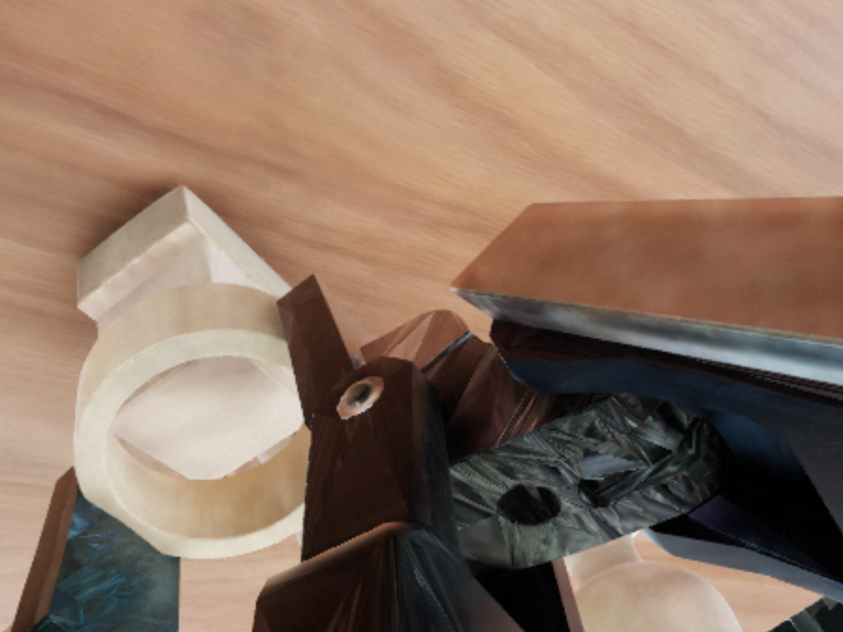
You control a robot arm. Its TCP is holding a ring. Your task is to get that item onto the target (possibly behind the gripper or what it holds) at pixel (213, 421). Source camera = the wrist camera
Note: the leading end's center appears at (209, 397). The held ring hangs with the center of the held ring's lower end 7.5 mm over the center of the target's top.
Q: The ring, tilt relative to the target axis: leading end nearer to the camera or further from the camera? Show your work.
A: If it were straight, the ring would be seen about 47° from end-on
It's seen about 34° from end-on
Its tail end leans 47 - 34 = 13° nearer to the camera, so its leading end points further from the camera
=> further
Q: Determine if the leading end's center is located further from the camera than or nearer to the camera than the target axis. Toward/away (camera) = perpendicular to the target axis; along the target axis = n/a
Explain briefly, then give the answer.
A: Leading end at (209, 397), target at (213, 421)
Gap along the axis ≈ 7.5 mm
Pushed straight on, it lands at (203, 364)
Its miss has a component of 57.9 px nearer to the camera
Scale that way ≈ 3.98 px/mm
Offset = 57.9 / 3.98 = 14.5 mm
=> nearer
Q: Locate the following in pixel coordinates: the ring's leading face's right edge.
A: (334, 374)
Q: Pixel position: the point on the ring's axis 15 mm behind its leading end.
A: (220, 454)
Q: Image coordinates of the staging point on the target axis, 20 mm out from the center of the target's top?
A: (229, 513)
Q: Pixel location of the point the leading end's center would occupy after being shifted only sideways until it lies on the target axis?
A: (218, 454)
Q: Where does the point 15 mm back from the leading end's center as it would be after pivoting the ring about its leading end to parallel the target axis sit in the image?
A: (222, 471)
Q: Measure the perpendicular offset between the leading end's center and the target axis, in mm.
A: 14.5 mm
